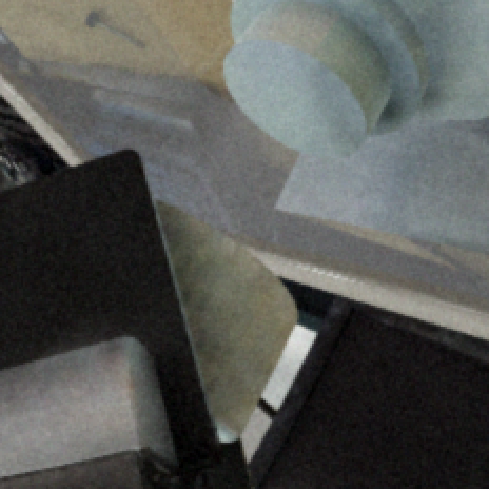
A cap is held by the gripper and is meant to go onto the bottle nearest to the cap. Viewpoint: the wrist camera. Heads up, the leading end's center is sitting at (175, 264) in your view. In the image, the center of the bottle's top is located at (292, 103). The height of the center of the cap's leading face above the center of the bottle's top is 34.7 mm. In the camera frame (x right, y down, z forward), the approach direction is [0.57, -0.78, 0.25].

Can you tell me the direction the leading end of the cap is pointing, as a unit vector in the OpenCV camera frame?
[0.47, -0.82, 0.33]

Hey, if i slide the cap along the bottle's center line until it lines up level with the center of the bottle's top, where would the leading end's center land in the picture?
(287, 105)

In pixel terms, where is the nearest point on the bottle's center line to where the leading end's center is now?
(179, 264)

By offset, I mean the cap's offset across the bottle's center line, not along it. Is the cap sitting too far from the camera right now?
Yes

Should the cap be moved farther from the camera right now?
No

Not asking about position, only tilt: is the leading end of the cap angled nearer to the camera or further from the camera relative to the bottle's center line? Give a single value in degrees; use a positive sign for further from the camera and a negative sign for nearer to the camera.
+4

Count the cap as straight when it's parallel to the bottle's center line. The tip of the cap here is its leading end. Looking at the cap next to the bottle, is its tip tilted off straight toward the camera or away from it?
Its tip is tilted off away from the camera.

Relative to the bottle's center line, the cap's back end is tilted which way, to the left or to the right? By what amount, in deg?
right, 6°
